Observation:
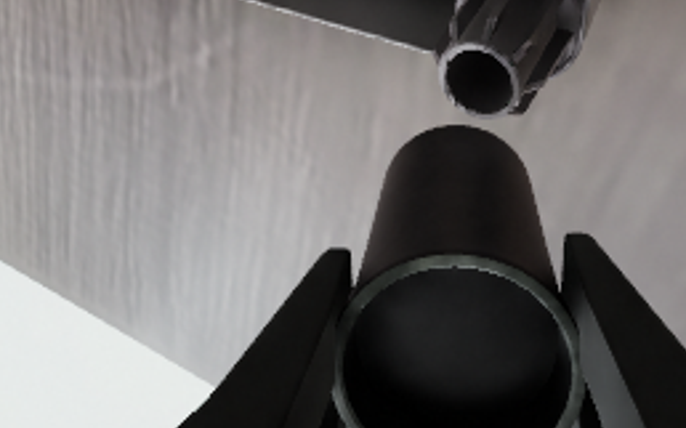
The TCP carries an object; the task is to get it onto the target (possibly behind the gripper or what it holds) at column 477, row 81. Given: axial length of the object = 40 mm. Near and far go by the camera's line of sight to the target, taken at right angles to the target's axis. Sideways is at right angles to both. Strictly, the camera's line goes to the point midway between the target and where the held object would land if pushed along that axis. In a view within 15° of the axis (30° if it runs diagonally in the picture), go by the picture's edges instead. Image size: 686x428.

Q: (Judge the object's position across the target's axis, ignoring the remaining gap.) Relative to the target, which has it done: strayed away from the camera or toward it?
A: away

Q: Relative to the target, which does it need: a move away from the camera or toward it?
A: toward

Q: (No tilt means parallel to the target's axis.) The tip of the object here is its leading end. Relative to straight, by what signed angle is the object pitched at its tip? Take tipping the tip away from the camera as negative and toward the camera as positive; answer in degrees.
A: -19°

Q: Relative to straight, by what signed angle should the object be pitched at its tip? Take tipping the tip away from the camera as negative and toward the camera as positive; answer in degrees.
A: +19°

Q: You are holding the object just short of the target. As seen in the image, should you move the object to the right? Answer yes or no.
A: No

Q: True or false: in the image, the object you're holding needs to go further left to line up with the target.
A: True

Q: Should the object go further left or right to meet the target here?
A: left

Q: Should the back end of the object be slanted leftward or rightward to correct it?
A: It should be slanted leftward.
